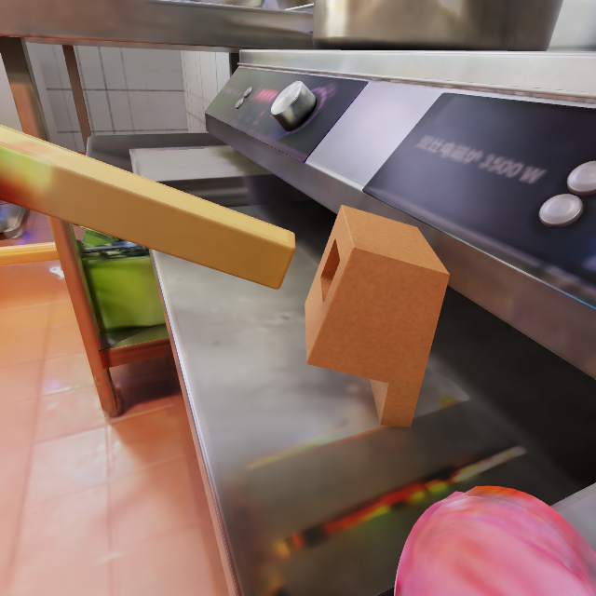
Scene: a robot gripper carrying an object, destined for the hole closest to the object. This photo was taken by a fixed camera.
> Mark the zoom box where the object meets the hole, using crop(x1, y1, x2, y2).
crop(50, 100, 400, 450)
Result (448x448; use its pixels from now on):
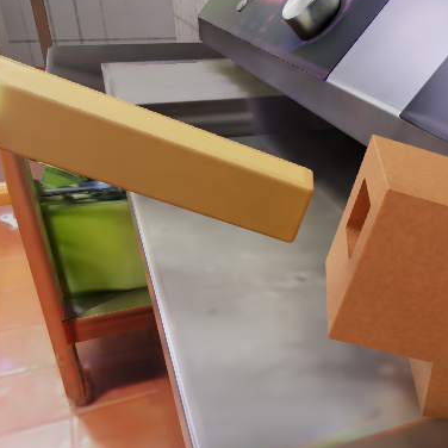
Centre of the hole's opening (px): [357, 217]
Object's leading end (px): [304, 206]
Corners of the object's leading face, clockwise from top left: [314, 170], [316, 190], [294, 245], [294, 220]
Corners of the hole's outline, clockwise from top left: [364, 176], [370, 206], [349, 261], [345, 227]
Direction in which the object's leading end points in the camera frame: [0.93, 0.31, 0.19]
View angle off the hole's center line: 78°
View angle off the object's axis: 82°
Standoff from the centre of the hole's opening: 20.8 mm
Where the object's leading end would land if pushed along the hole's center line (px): [355, 220]
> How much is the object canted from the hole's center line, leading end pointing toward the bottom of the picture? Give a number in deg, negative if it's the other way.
4
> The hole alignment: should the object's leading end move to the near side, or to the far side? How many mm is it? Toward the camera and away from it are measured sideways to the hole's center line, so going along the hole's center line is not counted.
Hard to tell from this view: somewhere between 9.0 mm to the near side and 1.0 mm to the far side. A closer look or another angle would help.
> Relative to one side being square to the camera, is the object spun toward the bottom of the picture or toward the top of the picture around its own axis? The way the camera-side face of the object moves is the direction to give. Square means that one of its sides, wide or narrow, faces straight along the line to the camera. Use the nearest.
Down
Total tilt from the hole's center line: 4°
